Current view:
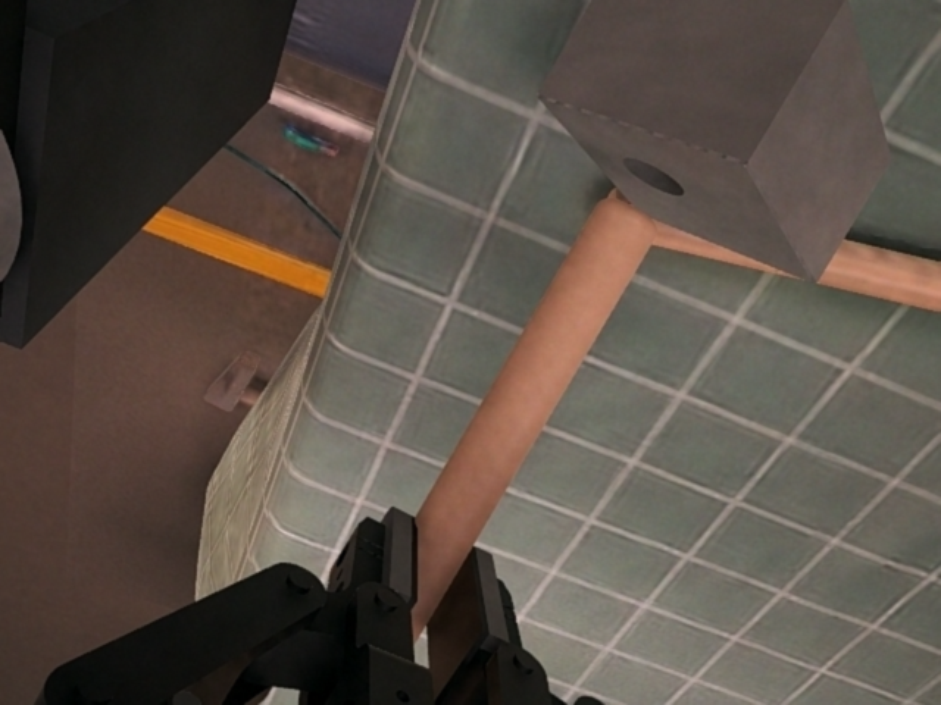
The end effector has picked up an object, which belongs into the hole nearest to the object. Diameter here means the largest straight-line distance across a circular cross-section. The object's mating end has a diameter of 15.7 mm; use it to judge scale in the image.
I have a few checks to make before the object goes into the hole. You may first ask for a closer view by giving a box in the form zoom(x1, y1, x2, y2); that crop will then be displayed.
zoom(440, 30, 770, 360)
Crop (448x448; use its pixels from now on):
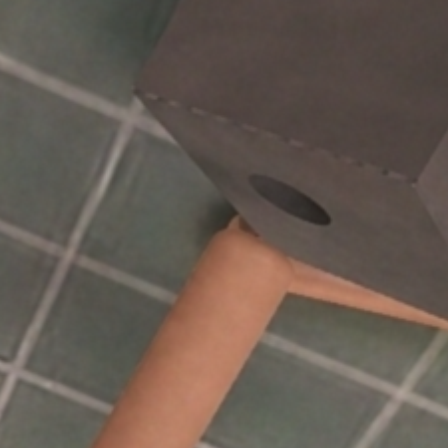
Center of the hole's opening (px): (289, 200)
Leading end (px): (261, 243)
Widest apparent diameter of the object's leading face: 84 px
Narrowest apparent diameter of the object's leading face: 11 px
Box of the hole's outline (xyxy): [247, 174, 331, 225]
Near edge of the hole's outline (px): (295, 189)
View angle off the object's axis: 82 deg
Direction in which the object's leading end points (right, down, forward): [0.49, -0.86, -0.11]
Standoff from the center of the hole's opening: 11 mm
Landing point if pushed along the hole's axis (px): (293, 190)

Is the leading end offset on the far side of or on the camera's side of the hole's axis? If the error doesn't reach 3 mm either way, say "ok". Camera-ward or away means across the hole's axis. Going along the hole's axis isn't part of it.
Camera's side

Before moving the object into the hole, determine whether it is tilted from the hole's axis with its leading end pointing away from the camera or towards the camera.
Towards

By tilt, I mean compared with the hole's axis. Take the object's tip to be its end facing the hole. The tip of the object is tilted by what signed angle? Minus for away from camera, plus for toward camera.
+5°
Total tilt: 5 deg
